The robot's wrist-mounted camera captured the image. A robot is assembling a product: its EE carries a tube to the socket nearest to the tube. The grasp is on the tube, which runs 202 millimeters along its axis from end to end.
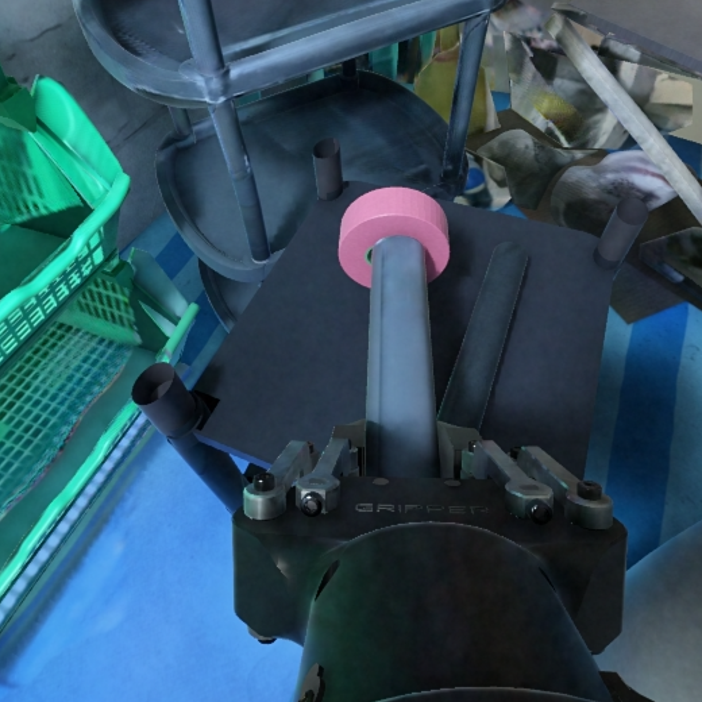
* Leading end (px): (398, 250)
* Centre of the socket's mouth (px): (393, 256)
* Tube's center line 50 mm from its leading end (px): (399, 303)
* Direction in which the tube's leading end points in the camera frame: [0.07, -0.72, 0.69]
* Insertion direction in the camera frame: [0.06, -0.81, 0.58]
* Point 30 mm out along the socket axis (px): (393, 291)
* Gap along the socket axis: 5 mm
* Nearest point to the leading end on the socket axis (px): (393, 261)
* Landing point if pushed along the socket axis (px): (398, 245)
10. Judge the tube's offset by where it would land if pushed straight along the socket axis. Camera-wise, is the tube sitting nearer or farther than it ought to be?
nearer
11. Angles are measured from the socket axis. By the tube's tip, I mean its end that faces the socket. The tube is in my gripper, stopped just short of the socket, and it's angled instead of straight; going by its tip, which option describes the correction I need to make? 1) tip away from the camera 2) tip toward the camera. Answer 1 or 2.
2
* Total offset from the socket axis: 11 mm
